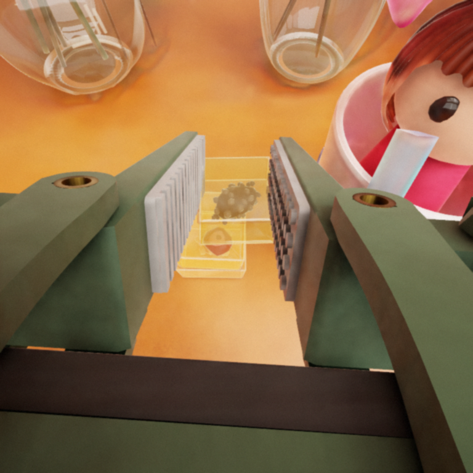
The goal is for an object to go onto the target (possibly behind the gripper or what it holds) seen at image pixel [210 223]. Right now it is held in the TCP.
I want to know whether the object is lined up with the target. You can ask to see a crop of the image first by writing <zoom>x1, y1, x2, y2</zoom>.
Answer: <zoom>160, 80, 380, 300</zoom>
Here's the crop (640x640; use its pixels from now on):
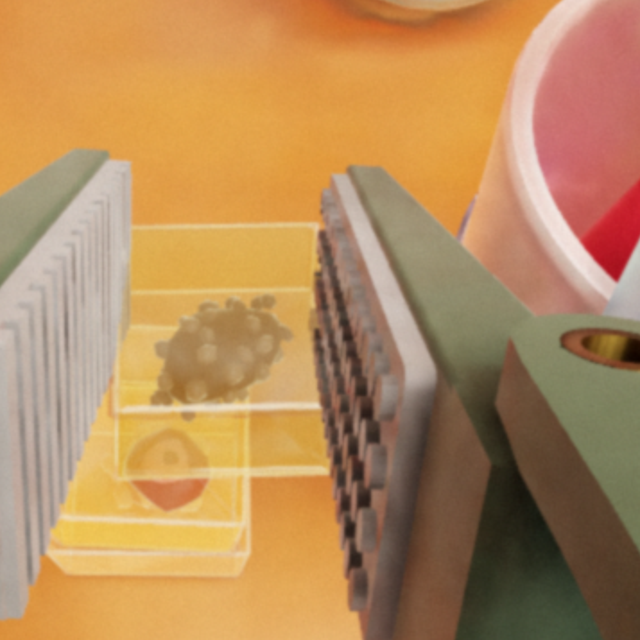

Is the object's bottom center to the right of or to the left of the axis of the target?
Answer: right

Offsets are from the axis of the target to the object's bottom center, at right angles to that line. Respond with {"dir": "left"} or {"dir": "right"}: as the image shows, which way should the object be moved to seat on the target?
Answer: {"dir": "left"}

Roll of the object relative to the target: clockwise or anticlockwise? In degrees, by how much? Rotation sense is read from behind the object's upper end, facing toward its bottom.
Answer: anticlockwise, 4°

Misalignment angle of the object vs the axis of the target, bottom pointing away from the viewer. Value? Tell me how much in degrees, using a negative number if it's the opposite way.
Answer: -4

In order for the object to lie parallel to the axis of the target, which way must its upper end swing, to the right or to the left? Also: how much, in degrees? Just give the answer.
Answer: 0°

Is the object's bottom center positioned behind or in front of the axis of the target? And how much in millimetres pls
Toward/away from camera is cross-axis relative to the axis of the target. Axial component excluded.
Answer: behind, 3 mm

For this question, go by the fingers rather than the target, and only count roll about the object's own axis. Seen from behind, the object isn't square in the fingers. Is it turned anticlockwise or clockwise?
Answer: anticlockwise

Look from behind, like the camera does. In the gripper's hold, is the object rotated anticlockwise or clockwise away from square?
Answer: It's rotated anticlockwise by 6 degrees.

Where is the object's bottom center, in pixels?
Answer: (219, 379)

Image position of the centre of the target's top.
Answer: (146, 418)

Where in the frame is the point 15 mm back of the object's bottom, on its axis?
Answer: (222, 313)

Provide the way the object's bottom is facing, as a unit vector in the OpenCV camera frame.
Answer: [-0.02, 0.48, 0.88]

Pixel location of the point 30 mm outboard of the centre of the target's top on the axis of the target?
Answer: (132, 299)

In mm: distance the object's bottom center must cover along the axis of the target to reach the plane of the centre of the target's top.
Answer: 5 mm
